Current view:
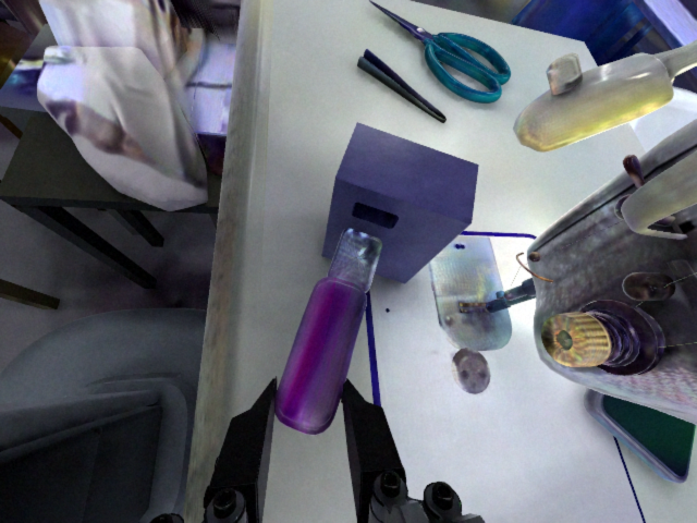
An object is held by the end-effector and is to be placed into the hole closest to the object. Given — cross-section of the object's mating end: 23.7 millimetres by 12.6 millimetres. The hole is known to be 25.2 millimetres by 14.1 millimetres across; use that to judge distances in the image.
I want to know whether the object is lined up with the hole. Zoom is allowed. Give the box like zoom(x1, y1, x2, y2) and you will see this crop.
zoom(210, 160, 430, 380)
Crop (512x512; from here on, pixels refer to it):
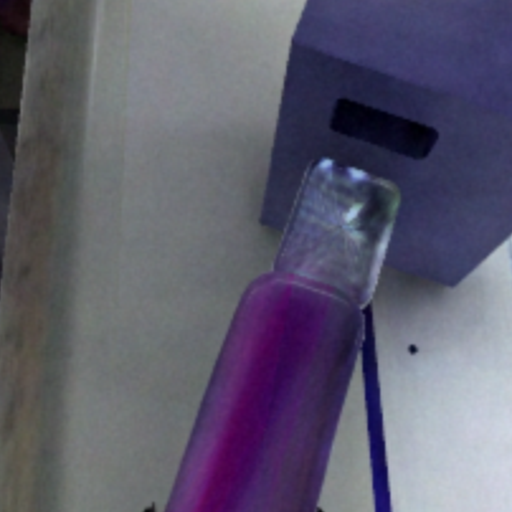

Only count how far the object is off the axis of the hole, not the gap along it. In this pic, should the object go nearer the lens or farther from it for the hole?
Nearer

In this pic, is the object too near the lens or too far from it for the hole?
Too far

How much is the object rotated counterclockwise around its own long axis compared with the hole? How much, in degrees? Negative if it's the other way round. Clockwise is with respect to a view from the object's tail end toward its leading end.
-1

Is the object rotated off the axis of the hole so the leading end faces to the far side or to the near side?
Near side

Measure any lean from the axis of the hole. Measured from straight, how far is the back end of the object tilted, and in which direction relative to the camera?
4°, away from the camera

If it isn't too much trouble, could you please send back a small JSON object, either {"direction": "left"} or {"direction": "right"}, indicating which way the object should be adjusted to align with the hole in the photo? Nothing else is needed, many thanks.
{"direction": "right"}
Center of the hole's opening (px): [382, 129]
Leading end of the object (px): [355, 176]
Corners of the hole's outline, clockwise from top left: [336, 95], [442, 131], [424, 161], [326, 128]
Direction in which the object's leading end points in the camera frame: [0.29, -0.89, 0.35]
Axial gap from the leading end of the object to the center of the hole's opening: 7.8 mm
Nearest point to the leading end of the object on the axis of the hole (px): [373, 157]
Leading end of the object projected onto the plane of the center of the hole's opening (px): [363, 150]
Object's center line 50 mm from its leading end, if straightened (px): [295, 371]
